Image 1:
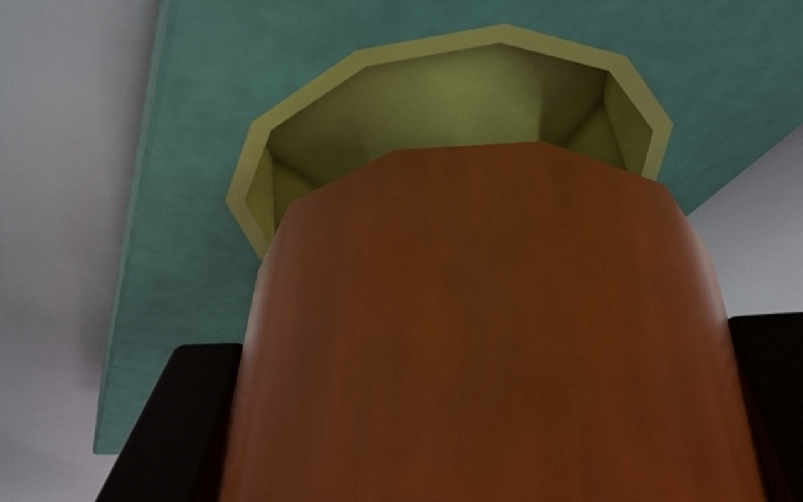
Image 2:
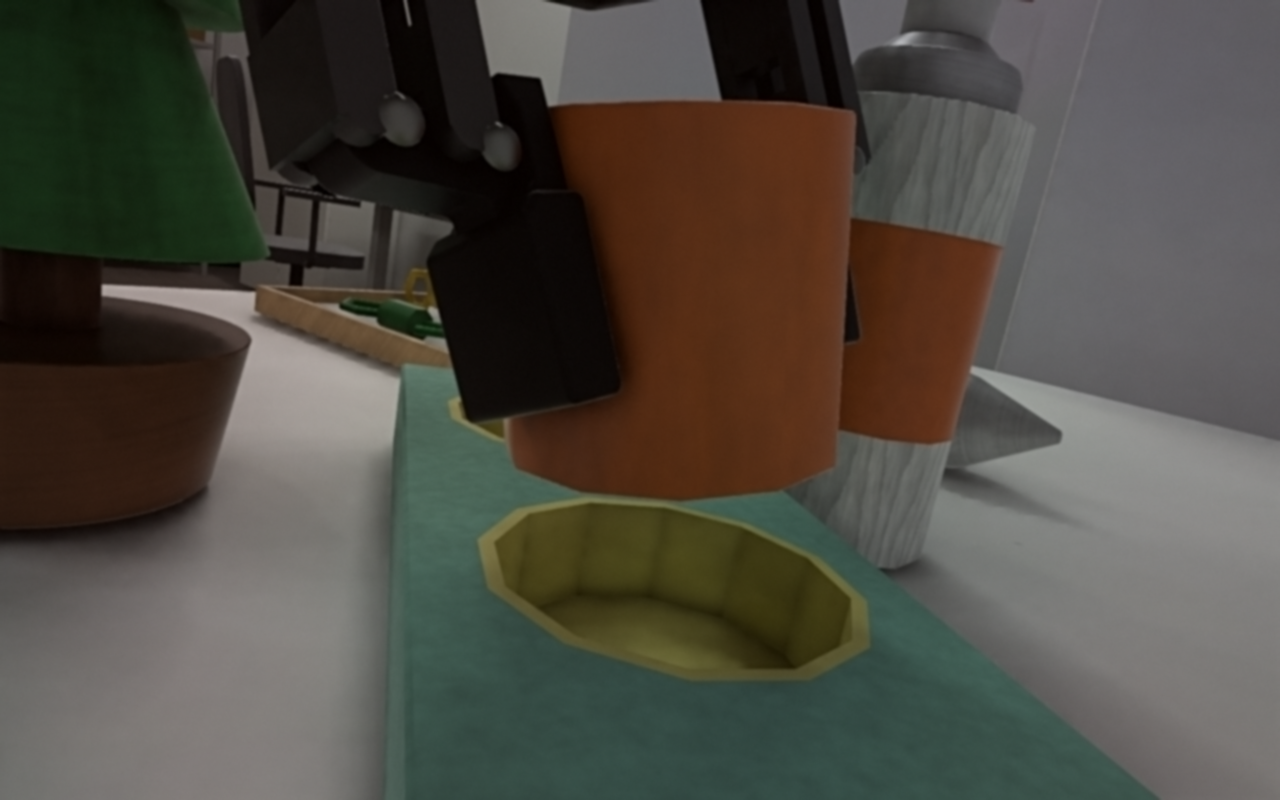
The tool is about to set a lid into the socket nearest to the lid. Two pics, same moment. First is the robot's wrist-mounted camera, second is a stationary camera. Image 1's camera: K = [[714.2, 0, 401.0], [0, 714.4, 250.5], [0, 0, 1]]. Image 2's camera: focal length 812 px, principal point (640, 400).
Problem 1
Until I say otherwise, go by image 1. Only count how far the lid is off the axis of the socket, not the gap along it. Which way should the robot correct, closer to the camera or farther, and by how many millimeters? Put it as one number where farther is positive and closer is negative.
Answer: +5.2 mm
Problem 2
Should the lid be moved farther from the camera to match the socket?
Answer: Yes
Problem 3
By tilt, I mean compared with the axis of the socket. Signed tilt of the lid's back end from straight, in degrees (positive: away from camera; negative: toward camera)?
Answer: -7°
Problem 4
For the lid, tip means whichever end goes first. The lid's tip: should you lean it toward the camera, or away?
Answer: toward
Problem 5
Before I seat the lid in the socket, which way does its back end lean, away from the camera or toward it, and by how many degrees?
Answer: Toward the camera, by 7 degrees.
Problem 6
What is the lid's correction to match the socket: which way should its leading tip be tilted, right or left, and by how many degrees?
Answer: Left, 8 degrees
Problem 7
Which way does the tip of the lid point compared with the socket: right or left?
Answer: Right
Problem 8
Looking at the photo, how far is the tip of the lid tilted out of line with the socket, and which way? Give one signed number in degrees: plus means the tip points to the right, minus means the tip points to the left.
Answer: 8°
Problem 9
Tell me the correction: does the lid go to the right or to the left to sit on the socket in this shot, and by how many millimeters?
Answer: To the left, 1.1 millimeters
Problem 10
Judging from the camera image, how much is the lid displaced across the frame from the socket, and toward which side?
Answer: 1.1 mm toward the right
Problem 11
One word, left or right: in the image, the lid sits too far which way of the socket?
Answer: right
